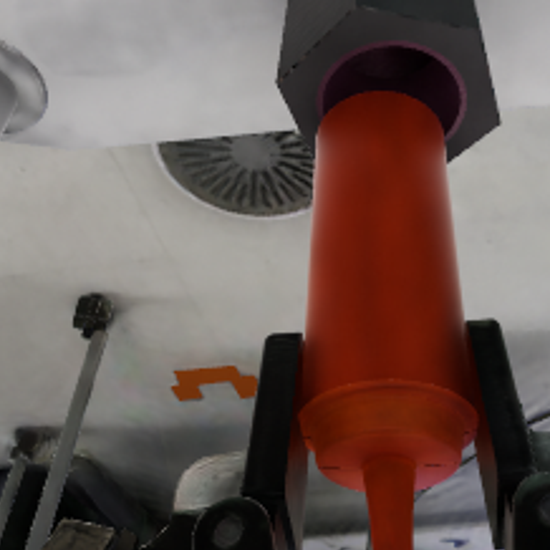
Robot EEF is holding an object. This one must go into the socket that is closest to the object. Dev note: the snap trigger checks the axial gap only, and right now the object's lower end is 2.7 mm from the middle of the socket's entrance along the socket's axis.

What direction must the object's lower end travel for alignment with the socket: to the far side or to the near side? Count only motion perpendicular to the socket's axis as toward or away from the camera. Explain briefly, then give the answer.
Leading end at (380, 140), socket at (391, 105)
Gap along the axis ≈ 2.7 mm
Pushed straight in, it lands at (379, 134)
Its miss has a component of 28.3 px to the far side
Scale that way ≈ 2.9 px/mm
Offset = 28.3 / 2.9 = 9.8 mm
=> near side
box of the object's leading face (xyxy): [316, 89, 443, 186]
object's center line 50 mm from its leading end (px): (384, 286)
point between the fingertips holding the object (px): (383, 354)
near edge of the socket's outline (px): (390, 46)
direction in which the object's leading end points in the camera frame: [-0.01, -0.71, 0.70]
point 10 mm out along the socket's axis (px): (392, 129)
